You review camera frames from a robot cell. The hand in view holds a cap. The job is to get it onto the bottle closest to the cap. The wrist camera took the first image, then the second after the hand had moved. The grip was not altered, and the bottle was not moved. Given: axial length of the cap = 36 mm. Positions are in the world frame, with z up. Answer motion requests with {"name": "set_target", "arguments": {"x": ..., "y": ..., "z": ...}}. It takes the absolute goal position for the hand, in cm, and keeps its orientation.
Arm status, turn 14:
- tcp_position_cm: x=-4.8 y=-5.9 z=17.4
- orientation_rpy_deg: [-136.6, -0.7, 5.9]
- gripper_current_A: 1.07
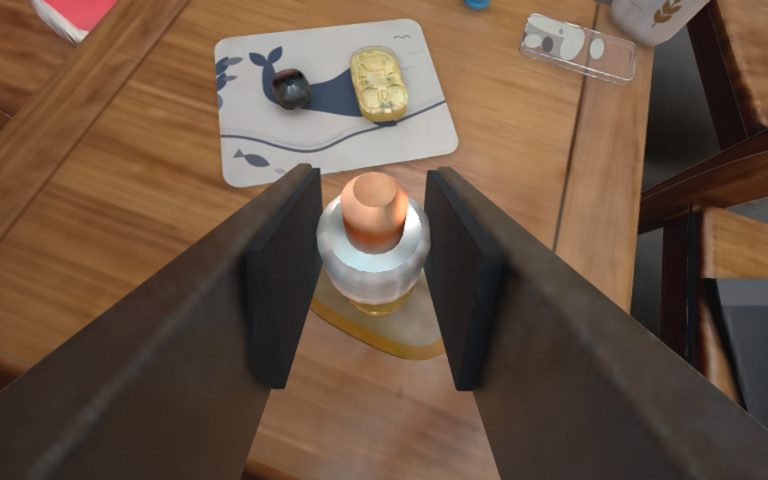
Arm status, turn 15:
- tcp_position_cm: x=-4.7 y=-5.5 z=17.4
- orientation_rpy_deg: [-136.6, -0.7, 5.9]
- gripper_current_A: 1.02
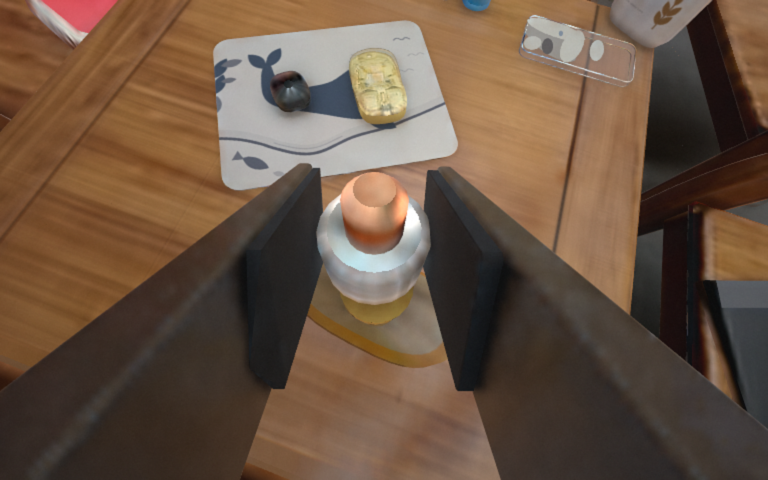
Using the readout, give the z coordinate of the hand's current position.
17.4 cm
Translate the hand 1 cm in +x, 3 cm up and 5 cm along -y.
{"name": "set_target", "arguments": {"x": -3.7, "y": -10.5, "z": 20.4}}
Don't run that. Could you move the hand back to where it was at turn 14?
{"name": "set_target", "arguments": {"x": -4.8, "y": -5.9, "z": 17.4}}
